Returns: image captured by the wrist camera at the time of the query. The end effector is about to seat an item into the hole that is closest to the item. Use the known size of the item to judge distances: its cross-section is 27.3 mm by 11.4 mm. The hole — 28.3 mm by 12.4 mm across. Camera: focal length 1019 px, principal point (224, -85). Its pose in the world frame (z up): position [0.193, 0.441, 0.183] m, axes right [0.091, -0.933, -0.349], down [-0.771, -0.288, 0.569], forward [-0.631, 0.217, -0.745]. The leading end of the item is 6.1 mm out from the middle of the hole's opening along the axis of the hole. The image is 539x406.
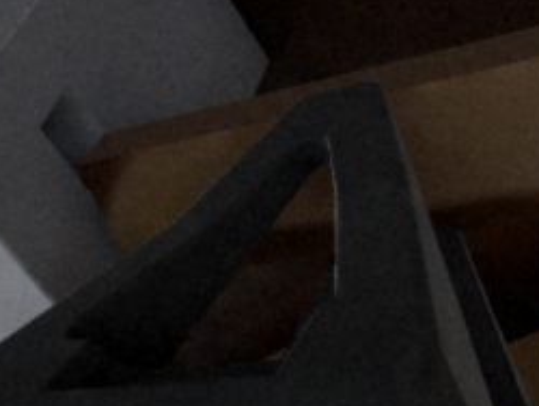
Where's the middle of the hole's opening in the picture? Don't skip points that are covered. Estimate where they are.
(92, 154)

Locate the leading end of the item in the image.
(120, 207)

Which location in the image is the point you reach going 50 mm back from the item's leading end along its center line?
(348, 161)

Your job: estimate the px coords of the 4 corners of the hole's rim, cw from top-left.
(68, 82), (141, 178), (116, 225), (39, 127)

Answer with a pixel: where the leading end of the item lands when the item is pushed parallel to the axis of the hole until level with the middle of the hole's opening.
(98, 210)

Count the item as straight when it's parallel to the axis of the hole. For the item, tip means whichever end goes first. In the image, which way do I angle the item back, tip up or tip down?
Tip up

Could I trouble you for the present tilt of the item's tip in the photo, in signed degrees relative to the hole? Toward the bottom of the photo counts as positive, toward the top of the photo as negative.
+5°

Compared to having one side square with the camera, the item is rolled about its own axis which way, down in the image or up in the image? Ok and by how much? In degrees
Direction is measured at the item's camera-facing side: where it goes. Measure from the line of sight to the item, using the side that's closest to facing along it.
down, 28 degrees

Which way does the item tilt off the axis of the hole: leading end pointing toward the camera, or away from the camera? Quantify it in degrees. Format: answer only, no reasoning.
toward, 5 degrees

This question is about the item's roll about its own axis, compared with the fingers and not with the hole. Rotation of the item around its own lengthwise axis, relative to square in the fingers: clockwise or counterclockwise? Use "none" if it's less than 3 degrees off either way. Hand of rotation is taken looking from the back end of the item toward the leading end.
clockwise

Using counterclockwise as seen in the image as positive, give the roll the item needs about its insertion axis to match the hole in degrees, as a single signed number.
14

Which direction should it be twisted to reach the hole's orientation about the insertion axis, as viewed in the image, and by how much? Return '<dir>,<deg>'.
counterclockwise,14

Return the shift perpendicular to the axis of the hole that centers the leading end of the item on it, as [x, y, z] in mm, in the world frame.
[6.6, 4.9, -7.3]

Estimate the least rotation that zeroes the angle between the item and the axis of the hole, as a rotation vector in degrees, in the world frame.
[-6, -4, 0]
